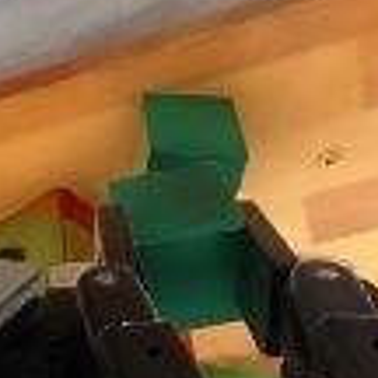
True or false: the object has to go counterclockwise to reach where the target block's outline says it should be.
False.
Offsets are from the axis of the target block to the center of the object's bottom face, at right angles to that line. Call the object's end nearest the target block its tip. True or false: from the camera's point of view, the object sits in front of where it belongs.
True
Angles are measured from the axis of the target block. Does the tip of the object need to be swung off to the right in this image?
Yes.
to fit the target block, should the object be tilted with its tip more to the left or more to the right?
right
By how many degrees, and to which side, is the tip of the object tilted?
6.4° to the left
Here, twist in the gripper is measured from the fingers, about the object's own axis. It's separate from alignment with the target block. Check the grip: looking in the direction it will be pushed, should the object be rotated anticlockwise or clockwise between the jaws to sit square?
It should be rotated clockwise between the jaws.
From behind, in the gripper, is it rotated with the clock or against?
against
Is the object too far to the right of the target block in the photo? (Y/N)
N
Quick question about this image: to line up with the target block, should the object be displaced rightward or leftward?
It should be displaced rightward.
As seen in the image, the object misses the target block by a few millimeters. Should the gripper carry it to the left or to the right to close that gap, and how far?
To the right, 8.0 mm
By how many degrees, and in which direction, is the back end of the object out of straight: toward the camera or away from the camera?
9.8°, toward the camera
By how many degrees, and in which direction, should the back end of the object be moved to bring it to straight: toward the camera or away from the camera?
9.8°, away from the camera
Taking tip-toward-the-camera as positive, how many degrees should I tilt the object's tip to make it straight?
9.8 degrees
